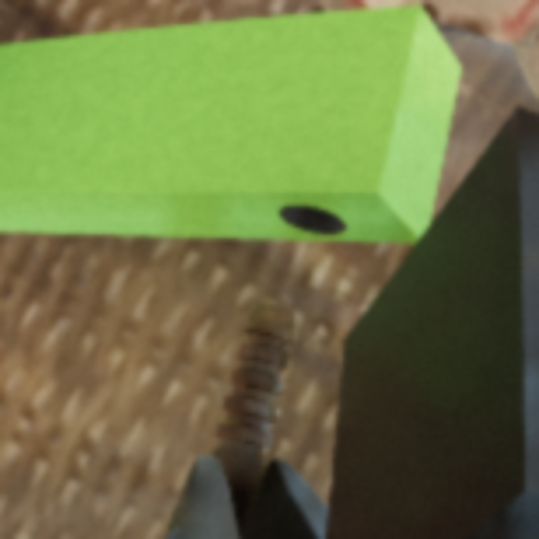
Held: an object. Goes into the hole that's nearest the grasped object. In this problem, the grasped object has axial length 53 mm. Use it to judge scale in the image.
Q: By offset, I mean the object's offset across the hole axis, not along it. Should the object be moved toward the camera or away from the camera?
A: toward the camera
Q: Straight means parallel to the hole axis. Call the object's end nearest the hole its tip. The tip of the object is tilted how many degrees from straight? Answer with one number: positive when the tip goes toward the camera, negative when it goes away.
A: +5°
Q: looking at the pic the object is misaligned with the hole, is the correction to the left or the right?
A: to the right
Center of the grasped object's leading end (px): (275, 308)
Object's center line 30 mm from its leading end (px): (233, 478)
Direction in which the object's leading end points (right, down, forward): [0.23, -0.94, 0.26]
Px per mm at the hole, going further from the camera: 2.2
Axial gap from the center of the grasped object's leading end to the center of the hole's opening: 13.6 mm
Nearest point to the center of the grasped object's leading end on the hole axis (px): (293, 295)
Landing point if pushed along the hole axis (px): (293, 235)
